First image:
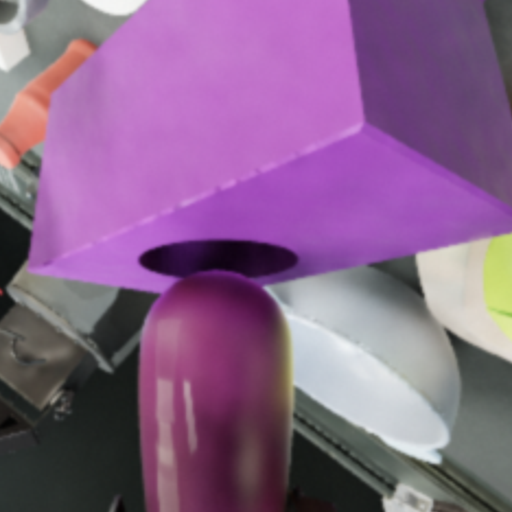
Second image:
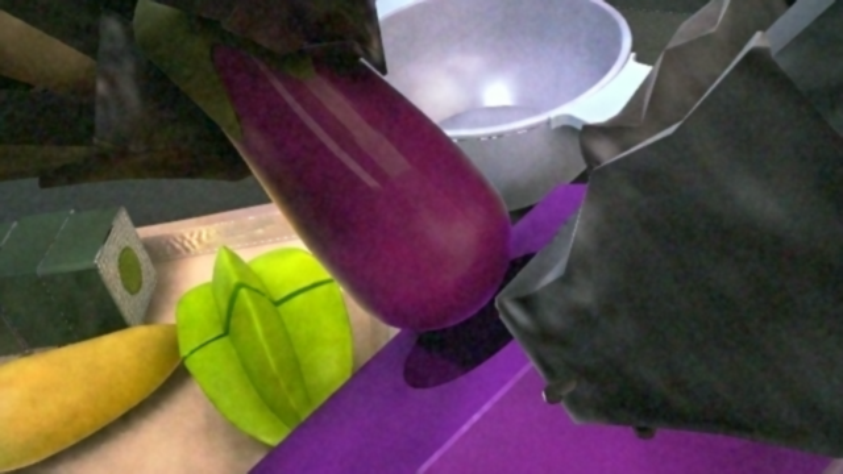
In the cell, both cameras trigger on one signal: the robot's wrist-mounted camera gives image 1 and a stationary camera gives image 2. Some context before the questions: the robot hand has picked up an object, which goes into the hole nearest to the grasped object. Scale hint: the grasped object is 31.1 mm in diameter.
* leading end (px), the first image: (216, 274)
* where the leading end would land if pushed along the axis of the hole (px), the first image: (216, 264)
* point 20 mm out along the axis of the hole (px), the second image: (408, 231)
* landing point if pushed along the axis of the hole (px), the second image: (484, 309)
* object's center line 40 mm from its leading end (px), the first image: (215, 484)
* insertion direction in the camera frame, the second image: [0.62, 0.75, 0.23]
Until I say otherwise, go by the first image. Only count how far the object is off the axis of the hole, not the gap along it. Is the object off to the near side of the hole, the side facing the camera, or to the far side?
far
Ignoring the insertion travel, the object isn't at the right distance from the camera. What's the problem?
It's too far from the camera.
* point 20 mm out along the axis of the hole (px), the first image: (219, 359)
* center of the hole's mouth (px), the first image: (218, 262)
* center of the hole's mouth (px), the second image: (480, 316)
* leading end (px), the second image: (477, 301)
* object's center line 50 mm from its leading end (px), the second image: (280, 87)
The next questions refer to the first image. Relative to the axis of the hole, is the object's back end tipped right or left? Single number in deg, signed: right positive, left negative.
-1
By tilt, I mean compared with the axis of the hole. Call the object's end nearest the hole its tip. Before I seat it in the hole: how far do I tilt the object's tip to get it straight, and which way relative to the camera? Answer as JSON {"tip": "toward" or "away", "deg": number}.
{"tip": "toward", "deg": 5}
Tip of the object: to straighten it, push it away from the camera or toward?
Toward
